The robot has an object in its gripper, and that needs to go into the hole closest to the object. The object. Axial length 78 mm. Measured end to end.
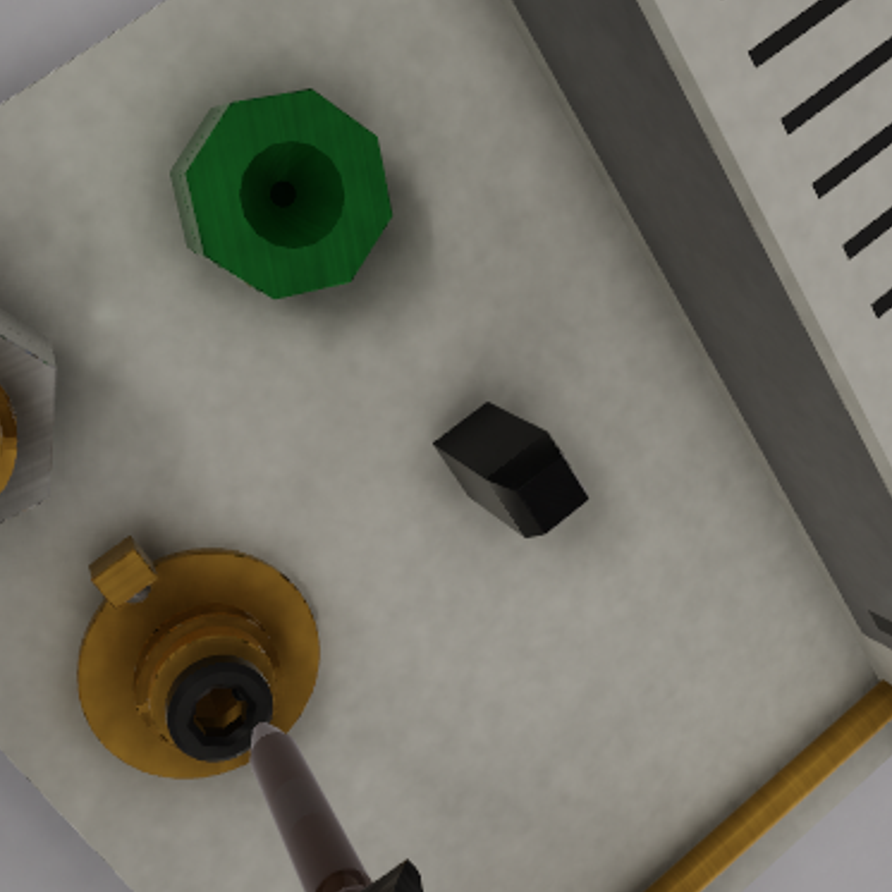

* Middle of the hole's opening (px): (222, 715)
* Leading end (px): (262, 732)
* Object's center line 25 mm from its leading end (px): (291, 792)
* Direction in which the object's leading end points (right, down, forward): [-0.34, -0.08, 0.94]
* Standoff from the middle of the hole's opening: 9.2 mm
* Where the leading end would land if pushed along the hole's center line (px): (252, 708)
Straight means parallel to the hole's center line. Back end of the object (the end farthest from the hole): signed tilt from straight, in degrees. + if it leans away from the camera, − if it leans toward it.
-5.5°
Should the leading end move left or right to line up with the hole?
Left
